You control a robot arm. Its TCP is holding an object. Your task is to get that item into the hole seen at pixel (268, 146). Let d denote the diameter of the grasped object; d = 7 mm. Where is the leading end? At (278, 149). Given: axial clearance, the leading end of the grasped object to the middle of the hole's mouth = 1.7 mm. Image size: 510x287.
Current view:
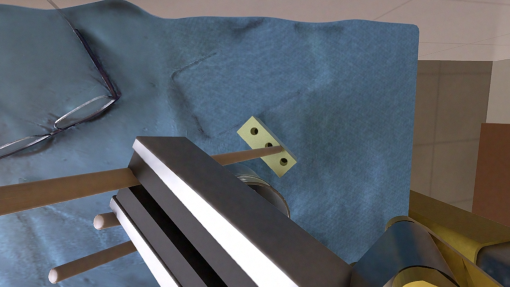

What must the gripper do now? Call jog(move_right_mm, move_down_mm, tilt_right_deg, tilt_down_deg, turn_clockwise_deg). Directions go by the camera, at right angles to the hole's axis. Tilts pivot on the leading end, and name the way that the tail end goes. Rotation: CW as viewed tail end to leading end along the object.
jog(-9.7, -2.4, 16, 0, 0)
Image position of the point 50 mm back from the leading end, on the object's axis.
(255, 153)
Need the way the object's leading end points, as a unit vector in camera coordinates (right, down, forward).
[0.44, -0.04, 0.89]
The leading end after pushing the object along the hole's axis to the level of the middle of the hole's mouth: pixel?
(278, 149)
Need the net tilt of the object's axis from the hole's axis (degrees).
16°
